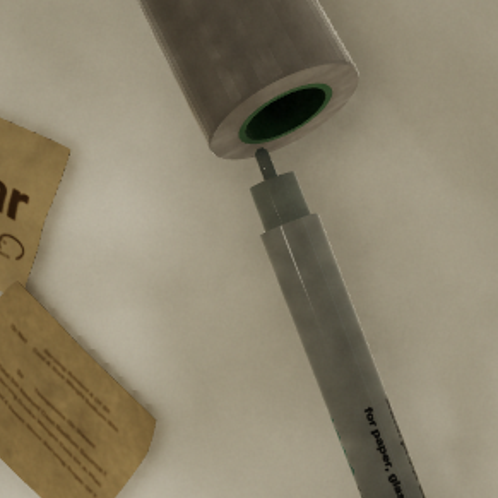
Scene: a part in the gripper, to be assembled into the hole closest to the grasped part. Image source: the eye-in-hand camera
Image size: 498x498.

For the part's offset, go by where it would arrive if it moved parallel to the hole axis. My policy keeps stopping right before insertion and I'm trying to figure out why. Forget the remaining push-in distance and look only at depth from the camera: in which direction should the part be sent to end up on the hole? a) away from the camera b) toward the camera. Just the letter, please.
b
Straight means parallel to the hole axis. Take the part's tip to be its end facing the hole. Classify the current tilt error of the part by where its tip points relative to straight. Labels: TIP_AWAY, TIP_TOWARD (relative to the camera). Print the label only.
TIP_TOWARD
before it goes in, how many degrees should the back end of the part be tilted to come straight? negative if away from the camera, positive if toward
+11°
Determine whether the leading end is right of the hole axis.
No
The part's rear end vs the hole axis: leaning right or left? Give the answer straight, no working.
Left
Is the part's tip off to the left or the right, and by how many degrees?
The right, 7°
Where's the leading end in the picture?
x=259, y=148
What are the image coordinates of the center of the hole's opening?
x=285, y=114
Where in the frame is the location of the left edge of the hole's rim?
x=246, y=135
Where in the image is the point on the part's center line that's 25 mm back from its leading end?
x=307, y=272
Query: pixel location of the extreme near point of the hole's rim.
x=278, y=98
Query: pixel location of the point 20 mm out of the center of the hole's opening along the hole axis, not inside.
x=335, y=206
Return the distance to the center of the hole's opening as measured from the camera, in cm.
14.6 cm
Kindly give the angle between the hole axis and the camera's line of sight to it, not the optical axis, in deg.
68
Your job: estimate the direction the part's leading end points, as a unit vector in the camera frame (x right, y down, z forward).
[-0.36, -0.93, 0.07]
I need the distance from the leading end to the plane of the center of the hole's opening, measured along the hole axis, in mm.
2.6
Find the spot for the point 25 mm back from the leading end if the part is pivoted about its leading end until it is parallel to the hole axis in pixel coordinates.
x=319, y=264
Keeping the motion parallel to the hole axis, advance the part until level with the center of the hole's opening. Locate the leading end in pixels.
x=253, y=136
